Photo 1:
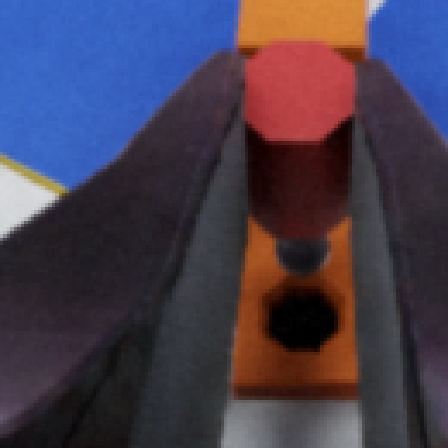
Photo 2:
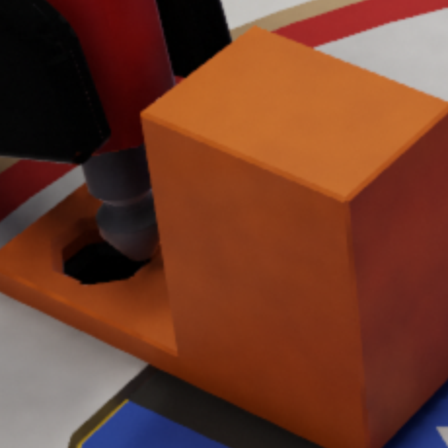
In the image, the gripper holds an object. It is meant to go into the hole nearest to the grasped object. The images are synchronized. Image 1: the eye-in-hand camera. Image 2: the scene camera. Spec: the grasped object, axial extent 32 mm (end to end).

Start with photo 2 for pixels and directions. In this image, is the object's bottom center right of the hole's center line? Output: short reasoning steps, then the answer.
Bottom at [142, 254], hole at [105, 248]
Gap along the axis ≈ 1.4 mm
Pushed straight in, it lands at [144, 266]
Its miss has a component of 35.3 px right
Scale that way ≈ 11.77 px/mm
Offset = 35.3 / 11.77 = 3.0 mm
Final answer: Yes

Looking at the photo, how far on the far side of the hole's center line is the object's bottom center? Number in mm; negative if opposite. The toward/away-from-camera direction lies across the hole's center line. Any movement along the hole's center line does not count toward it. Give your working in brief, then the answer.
Photo 2: bottom at [142, 254], hole at [105, 248]
Photo 1: bottom at [303, 268], hole at [301, 313]
Let g be the gap along the axis, d the offset away from photo 2's camera, and s the offset to the right in photo 2
s ≈ 3.0 mm
In photo 2 it looks -1.1 mm out along the axis: 0.76 g + 0.65 d - 0.01 s = -1.1
In photo 1 it looks 4.5 mm out along the axis: 0.57 g - 0.57 d + 0.59 s = 4.5
Solving: g = 1.4 mm, d = -3.3 mm
Final answer: -3.3

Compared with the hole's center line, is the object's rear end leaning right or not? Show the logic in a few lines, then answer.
Bottom at [142, 254]
20 mm back along its center line: [93, 65]
If it were straight, that would be at [111, 71]
The difference has a component of 16.6 px left
At about 12.62 px/mm, that's 16.6 / 12.62 = 1.3 mm
Its rear end leans asin(1.3 / 20) = 4° that way, so its bottom points right
Final answer: No

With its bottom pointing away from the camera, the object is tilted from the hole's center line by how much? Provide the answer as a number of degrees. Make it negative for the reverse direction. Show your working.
Bottom at [142, 254]
20 mm back along its center line: [93, 65]
If it were straight, that would be at [111, 71]
The difference has a component of 10.1 px away from the camera
At about 7.21 px/mm, that's 10.1 / 7.21 = 1.4 mm
Its rear end leans asin(1.4 / 20) = 4° that way, so its bottom points toward the camera
Final answer: -4
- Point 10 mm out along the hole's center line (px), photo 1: [299, 253]
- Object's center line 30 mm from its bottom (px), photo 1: [296, 98]
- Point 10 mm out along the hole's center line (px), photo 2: [89, 160]
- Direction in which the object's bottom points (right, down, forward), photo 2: [0.06, 0.82, 0.57]
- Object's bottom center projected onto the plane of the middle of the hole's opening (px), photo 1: [303, 277]

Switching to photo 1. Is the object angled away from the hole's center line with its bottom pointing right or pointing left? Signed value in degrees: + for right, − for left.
0
